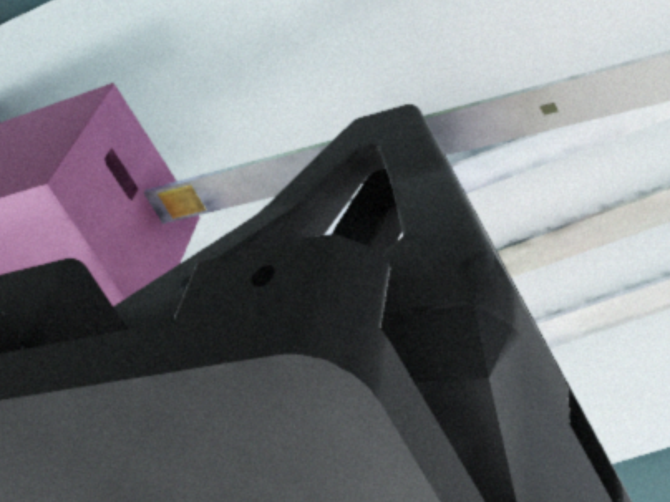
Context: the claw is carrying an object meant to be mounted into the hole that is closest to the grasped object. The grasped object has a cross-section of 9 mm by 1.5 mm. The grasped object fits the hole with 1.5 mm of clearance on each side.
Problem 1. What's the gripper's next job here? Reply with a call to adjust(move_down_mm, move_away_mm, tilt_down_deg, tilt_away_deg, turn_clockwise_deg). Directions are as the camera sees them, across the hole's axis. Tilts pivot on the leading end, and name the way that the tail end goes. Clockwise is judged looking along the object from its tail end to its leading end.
adjust(-8.7, -8.9, -1, 0, -1)
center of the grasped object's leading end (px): (154, 206)
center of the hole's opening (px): (121, 174)
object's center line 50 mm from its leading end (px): (344, 158)
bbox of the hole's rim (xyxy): [103, 147, 138, 202]
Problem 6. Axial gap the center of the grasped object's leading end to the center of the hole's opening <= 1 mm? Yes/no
yes
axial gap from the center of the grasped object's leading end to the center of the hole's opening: 0 mm
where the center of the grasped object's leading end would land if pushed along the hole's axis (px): (152, 207)
